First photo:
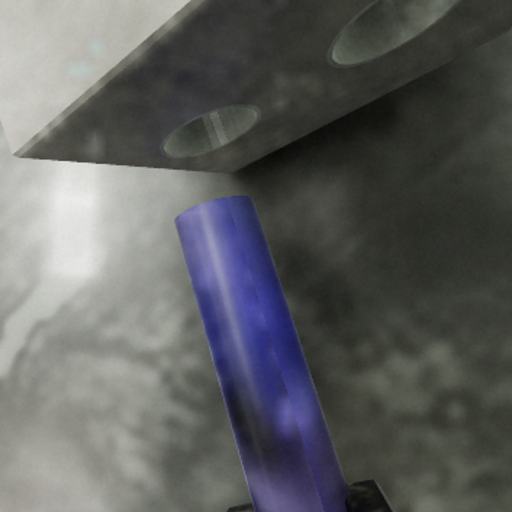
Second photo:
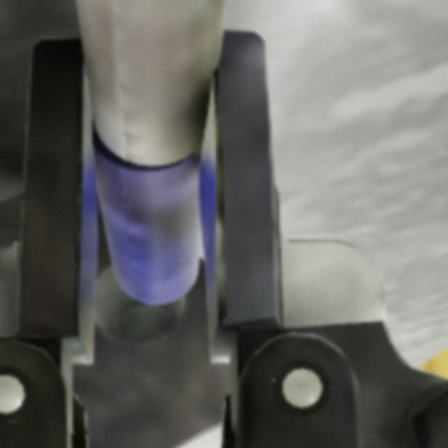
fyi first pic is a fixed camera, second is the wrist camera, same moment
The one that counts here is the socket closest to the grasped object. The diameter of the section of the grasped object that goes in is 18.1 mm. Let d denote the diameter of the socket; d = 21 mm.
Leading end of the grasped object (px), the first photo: (213, 210)

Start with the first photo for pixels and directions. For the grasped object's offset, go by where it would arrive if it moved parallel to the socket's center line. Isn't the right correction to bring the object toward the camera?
Yes

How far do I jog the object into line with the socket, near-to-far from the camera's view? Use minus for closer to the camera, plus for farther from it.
-0.9 mm
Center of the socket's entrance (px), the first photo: (210, 134)
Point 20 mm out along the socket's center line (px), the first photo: (242, 221)
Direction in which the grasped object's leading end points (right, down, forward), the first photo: [-0.30, -0.93, 0.21]
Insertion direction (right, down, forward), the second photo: [0.06, 0.64, 0.76]
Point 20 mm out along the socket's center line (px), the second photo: (129, 257)
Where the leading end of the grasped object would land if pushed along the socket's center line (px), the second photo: (160, 296)
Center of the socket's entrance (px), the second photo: (137, 299)
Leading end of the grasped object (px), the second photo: (156, 264)

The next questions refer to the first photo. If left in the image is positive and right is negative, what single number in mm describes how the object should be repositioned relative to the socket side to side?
-5.0 mm

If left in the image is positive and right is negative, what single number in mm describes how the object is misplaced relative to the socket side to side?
+5.0 mm

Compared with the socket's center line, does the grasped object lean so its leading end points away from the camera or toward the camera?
Away

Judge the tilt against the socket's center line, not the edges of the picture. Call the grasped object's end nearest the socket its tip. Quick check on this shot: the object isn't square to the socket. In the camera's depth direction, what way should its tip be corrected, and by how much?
Toward the camera, 8.8°
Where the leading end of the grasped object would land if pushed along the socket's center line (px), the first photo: (189, 143)
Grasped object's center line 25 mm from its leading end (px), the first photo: (250, 324)
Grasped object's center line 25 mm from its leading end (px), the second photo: (150, 219)

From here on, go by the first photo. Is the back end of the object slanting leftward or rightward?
It slants leftward.

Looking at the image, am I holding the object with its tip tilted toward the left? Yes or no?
No
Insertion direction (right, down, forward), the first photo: [-0.34, -0.94, 0.06]

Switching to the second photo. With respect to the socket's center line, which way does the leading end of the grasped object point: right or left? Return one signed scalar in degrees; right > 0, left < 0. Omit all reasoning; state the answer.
0.0

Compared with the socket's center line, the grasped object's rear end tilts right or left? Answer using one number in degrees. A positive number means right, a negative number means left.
0.0

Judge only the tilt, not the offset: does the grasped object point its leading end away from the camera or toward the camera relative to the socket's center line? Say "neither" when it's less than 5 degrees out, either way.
Away

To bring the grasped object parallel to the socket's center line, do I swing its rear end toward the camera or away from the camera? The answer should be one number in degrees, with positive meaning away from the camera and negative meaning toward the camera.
8.9

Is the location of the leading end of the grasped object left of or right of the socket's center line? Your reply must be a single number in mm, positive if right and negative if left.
5.1

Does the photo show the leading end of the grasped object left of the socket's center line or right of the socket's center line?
Right
